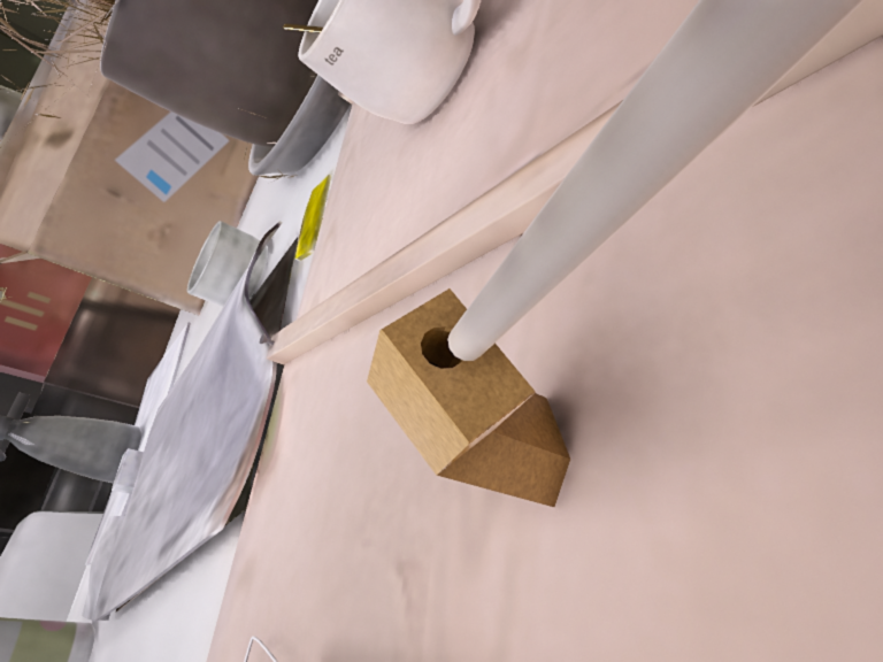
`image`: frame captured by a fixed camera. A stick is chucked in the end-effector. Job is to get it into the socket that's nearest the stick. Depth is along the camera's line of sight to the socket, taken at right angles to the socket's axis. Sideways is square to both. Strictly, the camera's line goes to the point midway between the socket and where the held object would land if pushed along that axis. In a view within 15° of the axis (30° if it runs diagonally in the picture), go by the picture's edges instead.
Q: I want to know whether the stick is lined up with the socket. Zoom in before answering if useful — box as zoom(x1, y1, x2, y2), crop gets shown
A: zoom(380, 260, 540, 420)
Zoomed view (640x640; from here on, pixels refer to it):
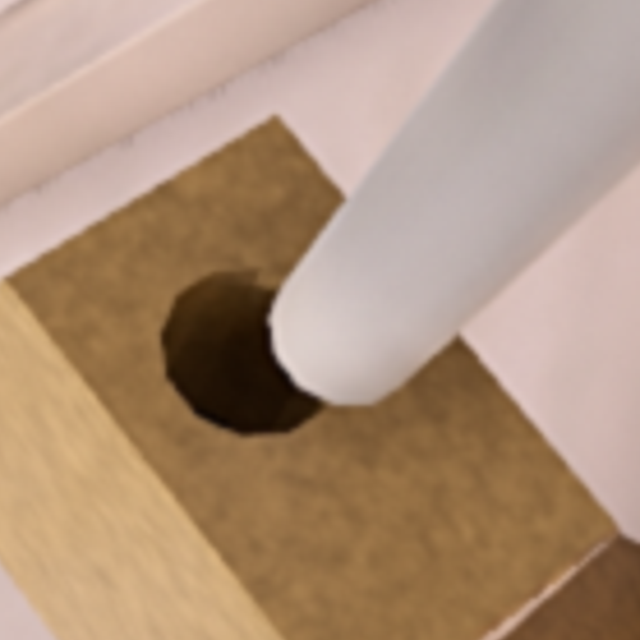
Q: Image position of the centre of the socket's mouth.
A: [251, 350]
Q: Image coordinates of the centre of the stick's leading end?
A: [341, 335]
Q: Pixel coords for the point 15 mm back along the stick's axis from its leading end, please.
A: [459, 204]
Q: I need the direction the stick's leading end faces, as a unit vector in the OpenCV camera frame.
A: [-0.32, 0.42, 0.85]
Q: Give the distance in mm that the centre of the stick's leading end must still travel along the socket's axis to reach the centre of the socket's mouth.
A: 3 mm
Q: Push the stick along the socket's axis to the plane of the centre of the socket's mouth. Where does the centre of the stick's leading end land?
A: [326, 360]
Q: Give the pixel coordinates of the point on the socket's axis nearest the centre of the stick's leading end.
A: [265, 325]
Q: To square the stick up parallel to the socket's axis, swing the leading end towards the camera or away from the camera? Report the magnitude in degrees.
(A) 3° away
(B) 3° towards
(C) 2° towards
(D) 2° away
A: A
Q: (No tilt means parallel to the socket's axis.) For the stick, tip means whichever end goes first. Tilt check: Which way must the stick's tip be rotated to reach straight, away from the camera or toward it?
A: The tip must be rotated 3° away from the camera.
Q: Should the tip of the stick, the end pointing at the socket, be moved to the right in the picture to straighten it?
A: Yes
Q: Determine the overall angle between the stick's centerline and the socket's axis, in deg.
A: 7
